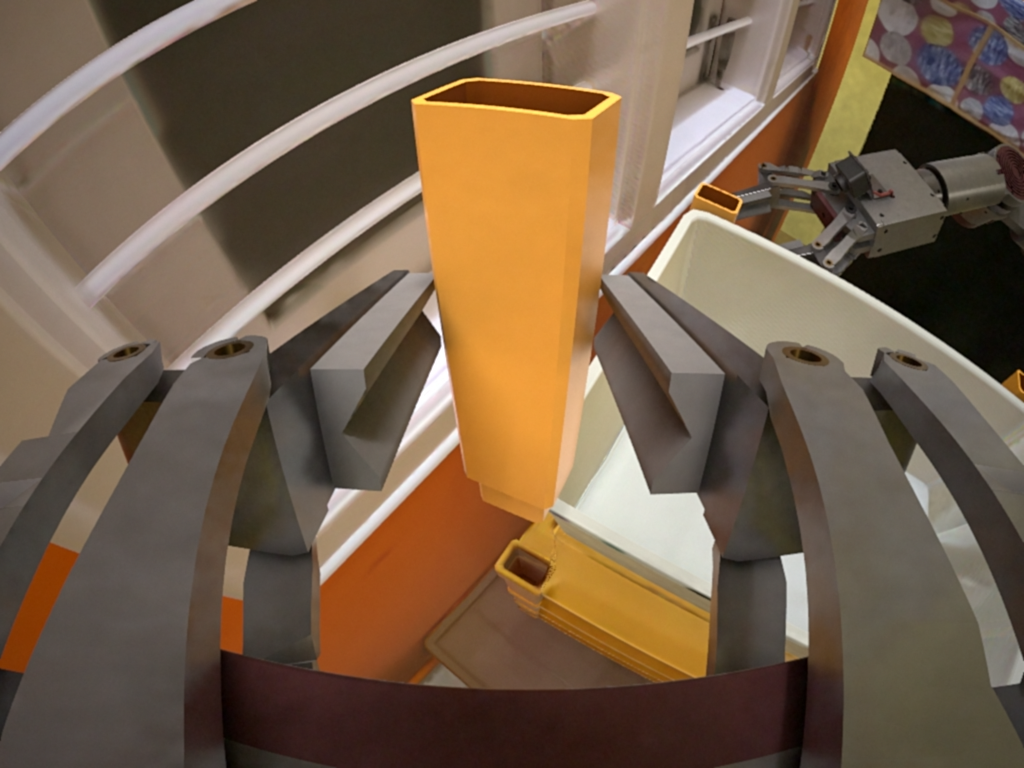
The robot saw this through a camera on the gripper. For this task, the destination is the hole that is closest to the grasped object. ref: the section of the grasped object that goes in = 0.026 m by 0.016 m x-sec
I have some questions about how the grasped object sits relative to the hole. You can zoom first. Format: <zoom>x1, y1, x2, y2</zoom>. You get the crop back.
<zoom>310, 250, 700, 640</zoom>
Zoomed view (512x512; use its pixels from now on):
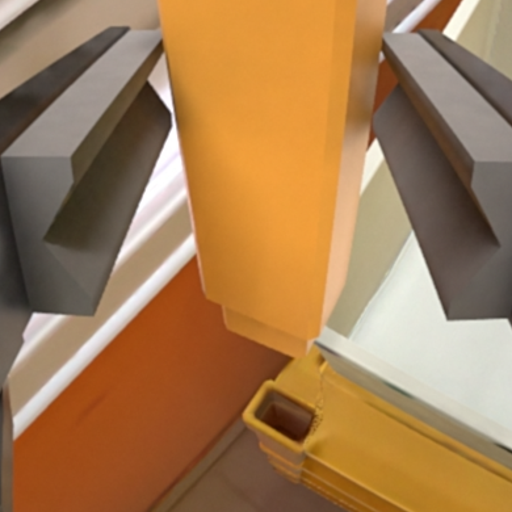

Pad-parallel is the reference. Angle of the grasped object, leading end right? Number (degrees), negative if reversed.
+1

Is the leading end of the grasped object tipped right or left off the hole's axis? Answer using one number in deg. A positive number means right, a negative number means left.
-2

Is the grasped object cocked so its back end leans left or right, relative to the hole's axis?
Right

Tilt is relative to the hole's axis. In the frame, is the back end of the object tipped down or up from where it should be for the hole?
up

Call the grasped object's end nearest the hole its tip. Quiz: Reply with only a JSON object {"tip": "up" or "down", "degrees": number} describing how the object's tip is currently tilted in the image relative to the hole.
{"tip": "down", "degrees": 12}

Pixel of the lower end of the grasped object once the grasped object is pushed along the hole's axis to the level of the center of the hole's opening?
[282, 402]

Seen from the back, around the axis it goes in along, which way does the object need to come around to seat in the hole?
Clockwise

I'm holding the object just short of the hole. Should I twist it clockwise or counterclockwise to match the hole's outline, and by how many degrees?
Clockwise, 7 degrees.

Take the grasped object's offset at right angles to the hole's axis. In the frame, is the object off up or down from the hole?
up

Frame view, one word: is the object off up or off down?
up

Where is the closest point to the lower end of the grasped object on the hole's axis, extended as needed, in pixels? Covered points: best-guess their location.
[274, 346]

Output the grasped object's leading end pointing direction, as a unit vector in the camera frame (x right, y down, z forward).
[0.01, 0.67, 0.75]

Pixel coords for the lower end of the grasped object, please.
[274, 322]

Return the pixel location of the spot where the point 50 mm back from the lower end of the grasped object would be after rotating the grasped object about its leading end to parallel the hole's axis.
[267, 257]

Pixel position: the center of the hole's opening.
[283, 416]

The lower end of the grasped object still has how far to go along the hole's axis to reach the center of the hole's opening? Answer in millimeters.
Hard to tell from nearly end-on: probably 138 to 172 mm. A side view would settle it.

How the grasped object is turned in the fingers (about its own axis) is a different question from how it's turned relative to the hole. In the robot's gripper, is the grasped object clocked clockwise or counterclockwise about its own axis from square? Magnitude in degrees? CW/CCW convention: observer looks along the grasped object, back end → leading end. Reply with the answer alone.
Clockwise, 25°

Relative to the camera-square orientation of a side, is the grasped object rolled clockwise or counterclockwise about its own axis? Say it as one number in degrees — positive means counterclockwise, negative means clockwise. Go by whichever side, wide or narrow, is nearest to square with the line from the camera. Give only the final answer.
-25
